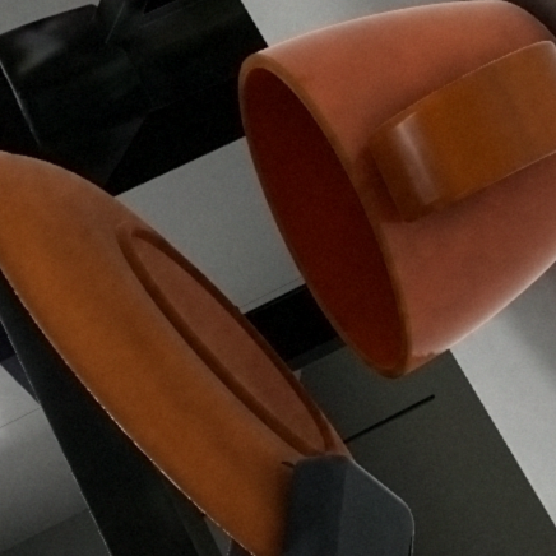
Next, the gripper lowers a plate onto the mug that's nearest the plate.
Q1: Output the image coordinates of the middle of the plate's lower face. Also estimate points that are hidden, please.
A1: x=236, y=337
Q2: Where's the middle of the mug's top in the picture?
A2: x=316, y=225
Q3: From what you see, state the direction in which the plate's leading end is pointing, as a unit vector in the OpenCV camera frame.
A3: [0.73, -0.65, -0.21]
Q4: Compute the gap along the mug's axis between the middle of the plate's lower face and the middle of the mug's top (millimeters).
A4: 20.9 mm
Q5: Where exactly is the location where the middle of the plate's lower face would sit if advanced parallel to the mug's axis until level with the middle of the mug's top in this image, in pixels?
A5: x=348, y=281
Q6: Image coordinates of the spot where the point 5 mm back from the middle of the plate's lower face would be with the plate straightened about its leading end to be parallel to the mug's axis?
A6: x=209, y=350
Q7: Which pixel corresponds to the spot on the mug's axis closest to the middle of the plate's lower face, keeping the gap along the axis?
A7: x=205, y=279
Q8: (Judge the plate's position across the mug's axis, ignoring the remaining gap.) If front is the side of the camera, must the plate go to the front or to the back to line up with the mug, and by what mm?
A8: To the back, 3.0 mm.
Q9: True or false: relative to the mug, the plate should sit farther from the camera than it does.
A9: True
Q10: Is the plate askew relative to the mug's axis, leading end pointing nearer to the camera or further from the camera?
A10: nearer
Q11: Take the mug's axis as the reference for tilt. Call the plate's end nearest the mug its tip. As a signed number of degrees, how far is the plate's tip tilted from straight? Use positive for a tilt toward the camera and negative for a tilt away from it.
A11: +15°
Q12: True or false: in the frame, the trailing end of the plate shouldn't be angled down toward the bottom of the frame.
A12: True
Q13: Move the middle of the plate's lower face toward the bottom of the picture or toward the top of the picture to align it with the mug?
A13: up
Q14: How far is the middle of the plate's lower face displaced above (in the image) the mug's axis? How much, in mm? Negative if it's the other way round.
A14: -10.8
